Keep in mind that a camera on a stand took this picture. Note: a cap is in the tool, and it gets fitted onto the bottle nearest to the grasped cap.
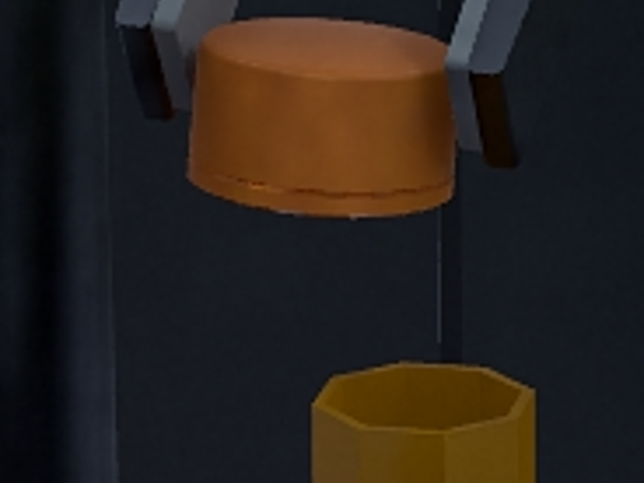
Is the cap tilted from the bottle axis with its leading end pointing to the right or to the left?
left
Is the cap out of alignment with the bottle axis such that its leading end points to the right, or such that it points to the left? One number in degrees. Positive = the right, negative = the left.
-5
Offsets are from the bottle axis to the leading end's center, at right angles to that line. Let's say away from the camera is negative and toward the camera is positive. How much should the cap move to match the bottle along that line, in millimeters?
+15.6 mm
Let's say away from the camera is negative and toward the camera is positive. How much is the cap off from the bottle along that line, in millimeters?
-15.6 mm
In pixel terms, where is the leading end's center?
(319, 186)
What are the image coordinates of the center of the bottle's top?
(423, 397)
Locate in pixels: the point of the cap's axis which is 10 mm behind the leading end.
(325, 106)
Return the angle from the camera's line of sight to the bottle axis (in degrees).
71
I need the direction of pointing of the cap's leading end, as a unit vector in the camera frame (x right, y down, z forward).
[-0.06, 0.96, 0.27]
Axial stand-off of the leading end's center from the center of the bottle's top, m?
0.0219 m
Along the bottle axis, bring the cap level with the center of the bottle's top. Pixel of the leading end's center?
(322, 357)
